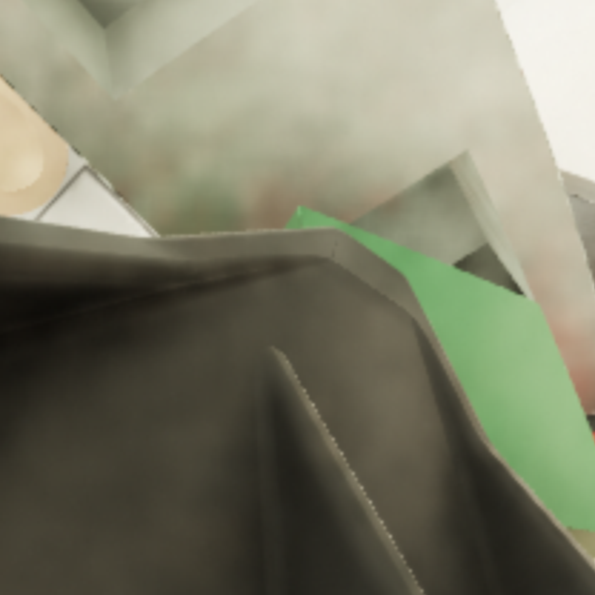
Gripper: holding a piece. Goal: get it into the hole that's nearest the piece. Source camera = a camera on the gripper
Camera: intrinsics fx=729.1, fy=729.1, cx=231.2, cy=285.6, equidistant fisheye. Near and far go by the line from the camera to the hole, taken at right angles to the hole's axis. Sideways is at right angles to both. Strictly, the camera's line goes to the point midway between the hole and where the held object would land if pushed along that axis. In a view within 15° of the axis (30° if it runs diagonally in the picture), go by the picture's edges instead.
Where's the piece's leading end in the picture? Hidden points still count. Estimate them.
[375, 325]
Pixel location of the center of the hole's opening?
[425, 300]
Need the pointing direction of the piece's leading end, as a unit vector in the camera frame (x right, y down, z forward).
[-0.03, -0.69, 0.73]
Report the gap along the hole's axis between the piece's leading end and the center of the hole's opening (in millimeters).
8.3 mm
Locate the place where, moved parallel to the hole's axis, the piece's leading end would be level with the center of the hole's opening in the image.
[355, 285]
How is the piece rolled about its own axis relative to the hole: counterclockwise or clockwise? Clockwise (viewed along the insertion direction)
Counterclockwise
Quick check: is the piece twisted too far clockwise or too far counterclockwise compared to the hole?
counterclockwise
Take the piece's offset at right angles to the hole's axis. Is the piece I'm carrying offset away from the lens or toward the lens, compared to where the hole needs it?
It's offset toward the lens.
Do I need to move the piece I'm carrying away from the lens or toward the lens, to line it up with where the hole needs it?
I need to move it away from the lens.
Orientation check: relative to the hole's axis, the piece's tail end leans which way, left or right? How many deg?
Left, 10°
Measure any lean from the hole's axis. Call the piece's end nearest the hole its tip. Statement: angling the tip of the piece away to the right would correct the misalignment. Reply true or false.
false
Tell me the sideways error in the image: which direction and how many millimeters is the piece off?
Left, 8.1 mm
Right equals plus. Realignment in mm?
8.1 mm
